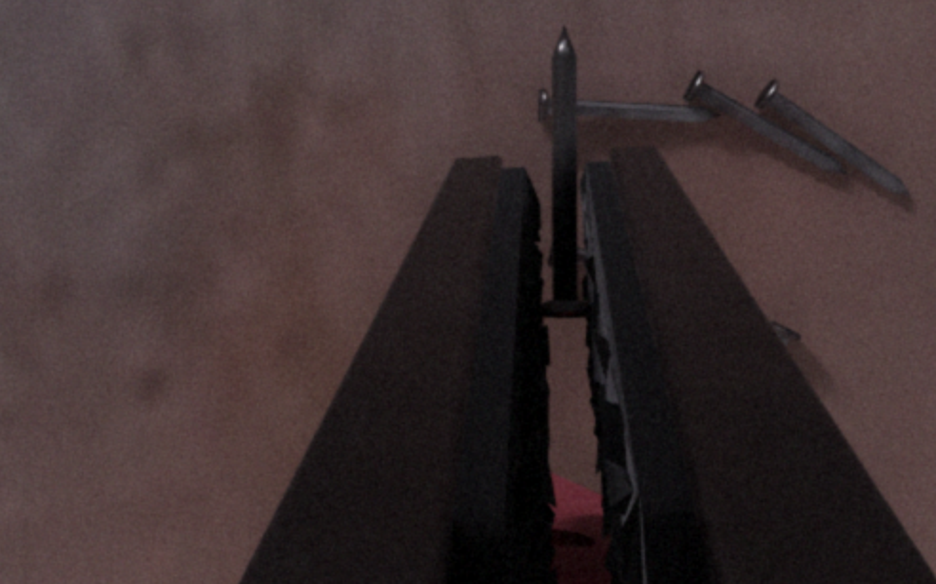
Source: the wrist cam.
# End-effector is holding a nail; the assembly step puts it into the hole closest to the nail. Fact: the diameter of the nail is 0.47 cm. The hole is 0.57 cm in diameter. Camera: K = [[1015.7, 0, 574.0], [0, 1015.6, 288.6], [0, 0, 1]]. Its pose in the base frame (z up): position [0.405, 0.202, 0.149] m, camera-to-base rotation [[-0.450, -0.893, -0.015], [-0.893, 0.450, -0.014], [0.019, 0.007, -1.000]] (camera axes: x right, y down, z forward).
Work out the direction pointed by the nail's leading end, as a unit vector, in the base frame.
[-0.89, 0.45, -0.09]
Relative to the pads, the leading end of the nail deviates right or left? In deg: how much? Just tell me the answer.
left, 4°
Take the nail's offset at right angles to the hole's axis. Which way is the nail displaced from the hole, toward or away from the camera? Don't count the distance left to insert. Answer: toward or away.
toward
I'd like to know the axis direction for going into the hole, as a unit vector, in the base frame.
[-0.82, 0.57, 0.00]
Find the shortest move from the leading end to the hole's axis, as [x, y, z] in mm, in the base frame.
[-1.5, -2.2, -3.1]
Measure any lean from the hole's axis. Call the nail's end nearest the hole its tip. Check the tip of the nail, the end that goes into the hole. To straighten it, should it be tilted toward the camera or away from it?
Toward the camera
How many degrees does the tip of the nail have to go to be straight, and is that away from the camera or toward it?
5°, toward the camera
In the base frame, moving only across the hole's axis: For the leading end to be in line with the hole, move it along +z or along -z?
-z
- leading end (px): (565, 315)
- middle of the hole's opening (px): (564, 537)
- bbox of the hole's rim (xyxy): [532, 529, 595, 547]
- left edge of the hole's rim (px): (532, 533)
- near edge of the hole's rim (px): (563, 546)
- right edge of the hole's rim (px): (596, 542)
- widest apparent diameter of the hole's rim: 64 px
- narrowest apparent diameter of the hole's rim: 16 px
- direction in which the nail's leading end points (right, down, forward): [0.00, 1.00, 0.09]
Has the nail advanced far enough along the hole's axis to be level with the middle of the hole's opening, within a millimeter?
no
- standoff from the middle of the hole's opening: 19.5 mm
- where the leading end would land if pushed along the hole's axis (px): (534, 543)
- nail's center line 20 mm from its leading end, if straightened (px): (597, 81)
